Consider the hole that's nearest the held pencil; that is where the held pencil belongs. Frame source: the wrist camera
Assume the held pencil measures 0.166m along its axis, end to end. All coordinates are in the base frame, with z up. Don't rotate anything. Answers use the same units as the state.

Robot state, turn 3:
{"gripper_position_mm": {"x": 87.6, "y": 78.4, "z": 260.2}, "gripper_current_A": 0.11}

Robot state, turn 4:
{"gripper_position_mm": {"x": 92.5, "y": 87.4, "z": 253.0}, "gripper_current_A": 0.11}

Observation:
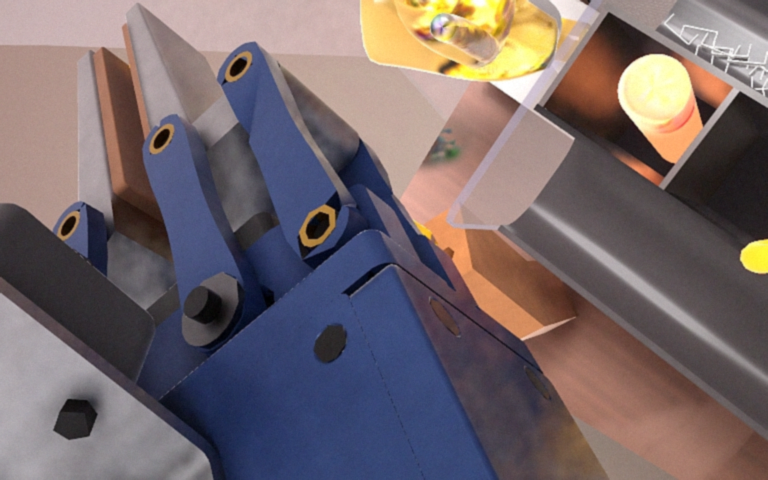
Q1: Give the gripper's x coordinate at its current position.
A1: 92.5
